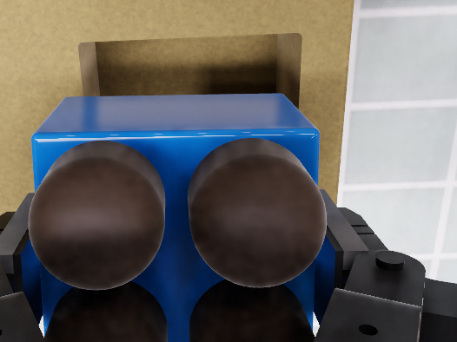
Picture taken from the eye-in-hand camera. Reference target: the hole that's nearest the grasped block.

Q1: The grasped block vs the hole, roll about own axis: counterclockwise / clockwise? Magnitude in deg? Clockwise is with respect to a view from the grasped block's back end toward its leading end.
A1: Clockwise, 2°
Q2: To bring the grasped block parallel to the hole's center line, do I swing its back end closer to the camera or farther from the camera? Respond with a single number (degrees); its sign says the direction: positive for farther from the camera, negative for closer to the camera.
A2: +12
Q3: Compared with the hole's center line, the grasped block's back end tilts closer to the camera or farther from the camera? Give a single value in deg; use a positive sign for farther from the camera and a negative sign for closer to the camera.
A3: -12
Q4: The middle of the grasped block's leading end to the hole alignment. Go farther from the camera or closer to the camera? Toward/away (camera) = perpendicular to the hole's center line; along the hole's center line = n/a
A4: Closer
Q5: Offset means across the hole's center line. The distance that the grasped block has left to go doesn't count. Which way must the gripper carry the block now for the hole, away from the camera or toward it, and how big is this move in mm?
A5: Toward the camera, 11 mm.
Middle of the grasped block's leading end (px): [175, 199]
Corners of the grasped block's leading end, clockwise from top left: [62, 96], [285, 92], [280, 295], [73, 298]
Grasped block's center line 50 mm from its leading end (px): [178, 294]
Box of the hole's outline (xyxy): [77, 32, 302, 228]
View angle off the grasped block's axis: 22°
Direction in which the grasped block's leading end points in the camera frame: [0.00, -0.20, 0.98]
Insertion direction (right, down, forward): [-0.01, -0.39, 0.92]
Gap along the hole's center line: 16 mm
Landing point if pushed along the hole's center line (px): [174, 170]
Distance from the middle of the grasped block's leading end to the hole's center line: 13 mm
